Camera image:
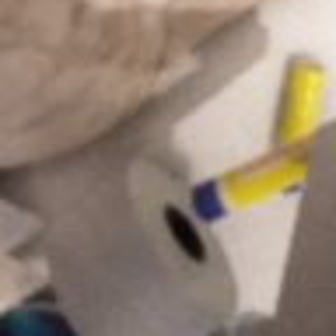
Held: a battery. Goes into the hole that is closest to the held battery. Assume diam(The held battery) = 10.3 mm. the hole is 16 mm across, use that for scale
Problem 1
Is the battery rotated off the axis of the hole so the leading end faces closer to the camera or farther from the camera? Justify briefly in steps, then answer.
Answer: If it were straight, the battery would be seen about 74° from end-on
It's seen about 64° from end-on
Its tail end leans 74 - 64 = 10° closer to the camera, so its leading end points farther from the camera
Answer: Farther
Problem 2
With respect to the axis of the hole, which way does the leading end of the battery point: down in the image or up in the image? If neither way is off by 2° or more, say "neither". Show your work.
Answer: Leading end at (196, 206)
30 mm back along its center line: (297, 160)
If it were straight, that would be at (287, 136)
The difference has a component of 25.5 px down in the image
At about 3.87 px/mm, that's 25.5 / 3.87 = 6.6 mm
Its tail end leans asin(6.6 / 30) = 13° that way, so its leading end points up in the image
Answer: Up
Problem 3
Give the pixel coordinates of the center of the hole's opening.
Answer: (185, 233)
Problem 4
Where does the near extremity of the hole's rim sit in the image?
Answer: (177, 240)
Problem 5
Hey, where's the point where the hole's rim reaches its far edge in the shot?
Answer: (192, 226)
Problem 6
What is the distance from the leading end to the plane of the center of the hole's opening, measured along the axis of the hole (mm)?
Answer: 6.7 mm
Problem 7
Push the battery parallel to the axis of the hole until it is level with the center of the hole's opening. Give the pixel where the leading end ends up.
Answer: (175, 222)
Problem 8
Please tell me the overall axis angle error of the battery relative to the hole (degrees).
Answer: 16°
